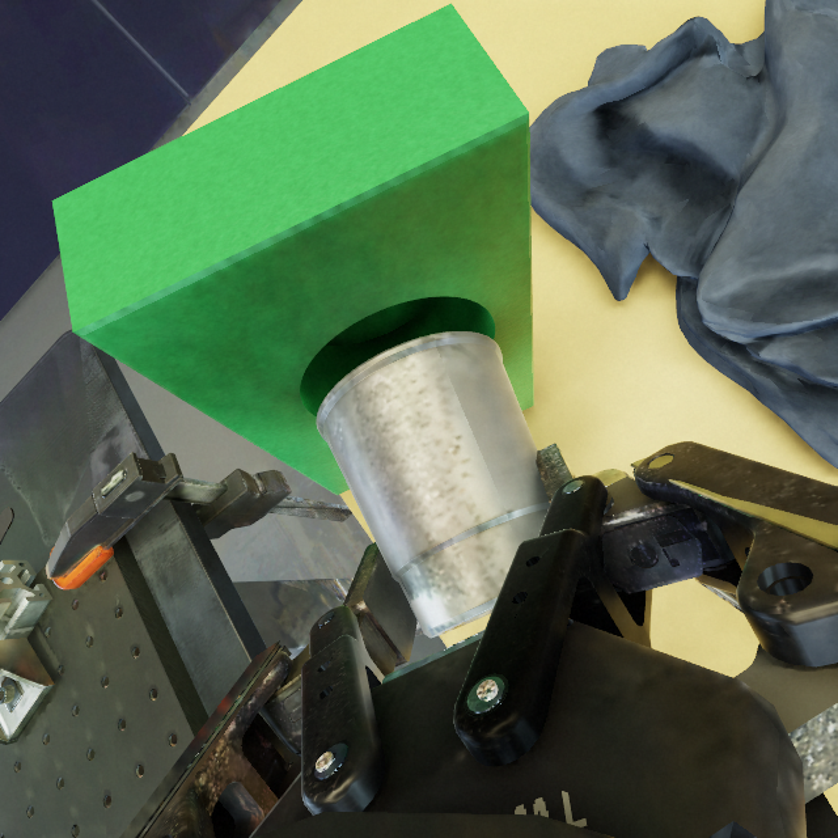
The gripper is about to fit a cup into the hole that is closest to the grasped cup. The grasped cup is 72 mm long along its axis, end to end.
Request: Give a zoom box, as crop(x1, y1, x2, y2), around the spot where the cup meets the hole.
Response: crop(230, 170, 700, 640)
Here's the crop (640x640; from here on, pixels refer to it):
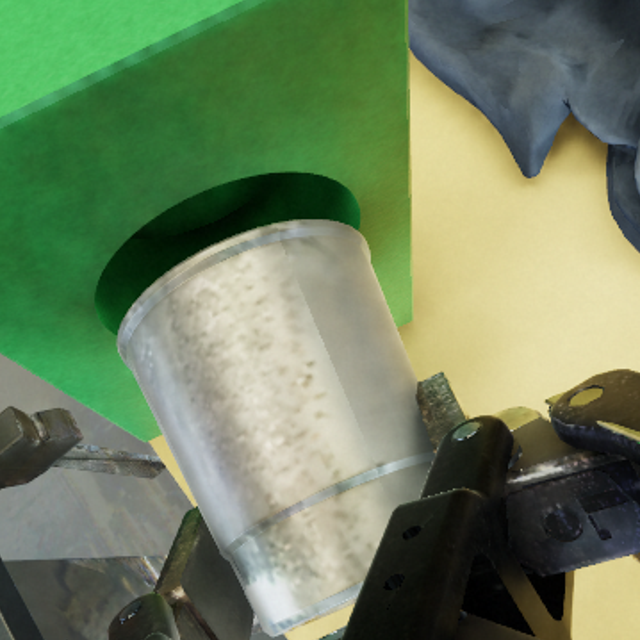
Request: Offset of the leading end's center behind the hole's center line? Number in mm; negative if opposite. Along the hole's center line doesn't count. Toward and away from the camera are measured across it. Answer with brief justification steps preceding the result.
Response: Leading end at [245, 303], hole at [232, 270]
Gap along the axis ≈ 7.2 mm
Pushed straight in, it lands at [234, 279]
Its miss has a component of 9.2 px away from the viewer
Scale that way ≈ 1.94 px/mm
Offset = 9.2 / 1.94 = 4.7 mm
Answer: 4.7
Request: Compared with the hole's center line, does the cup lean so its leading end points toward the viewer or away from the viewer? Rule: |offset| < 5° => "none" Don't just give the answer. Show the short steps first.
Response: Leading end at [245, 303]
50 mm back along its center line: [332, 495]
If it were straight, that would be at [329, 495]
The difference has a component of 0.9 px away from the viewer
At about 0.81 px/mm, that's 0.9 / 0.81 = 1.1 mm
Its tail end leans asin(1.1 / 50) = 1° that way, so its leading end points toward the viewer
Answer: none
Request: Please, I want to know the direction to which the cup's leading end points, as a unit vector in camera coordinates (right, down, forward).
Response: [-0.38, -0.85, 0.37]
